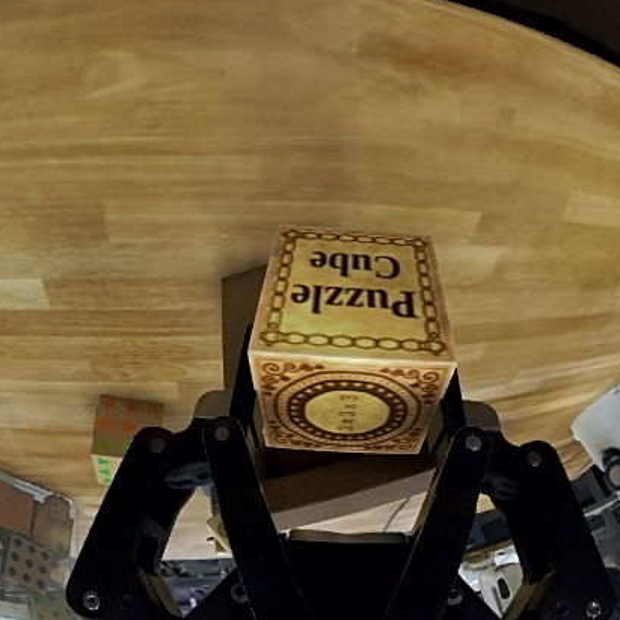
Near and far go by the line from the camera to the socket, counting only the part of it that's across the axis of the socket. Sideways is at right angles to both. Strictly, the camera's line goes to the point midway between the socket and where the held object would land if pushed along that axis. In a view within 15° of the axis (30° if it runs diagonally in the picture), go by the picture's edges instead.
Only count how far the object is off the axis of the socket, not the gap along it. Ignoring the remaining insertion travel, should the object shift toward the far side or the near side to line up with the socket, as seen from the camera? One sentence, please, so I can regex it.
It should shift toward the far side.

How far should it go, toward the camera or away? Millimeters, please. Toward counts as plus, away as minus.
-8 mm

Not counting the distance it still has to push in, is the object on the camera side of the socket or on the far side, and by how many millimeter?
On the camera side, 8 mm.

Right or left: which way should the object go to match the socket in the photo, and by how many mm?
Left, 15 mm

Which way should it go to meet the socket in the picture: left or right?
Left

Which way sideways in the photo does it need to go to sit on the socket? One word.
left

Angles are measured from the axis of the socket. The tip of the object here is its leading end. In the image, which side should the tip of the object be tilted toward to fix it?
Right

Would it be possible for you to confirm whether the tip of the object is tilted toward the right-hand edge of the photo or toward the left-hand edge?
It is tilted toward the left-hand edge.

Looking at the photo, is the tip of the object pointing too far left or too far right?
It's pointing too far left.

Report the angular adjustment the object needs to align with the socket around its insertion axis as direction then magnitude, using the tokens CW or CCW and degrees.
CCW 14
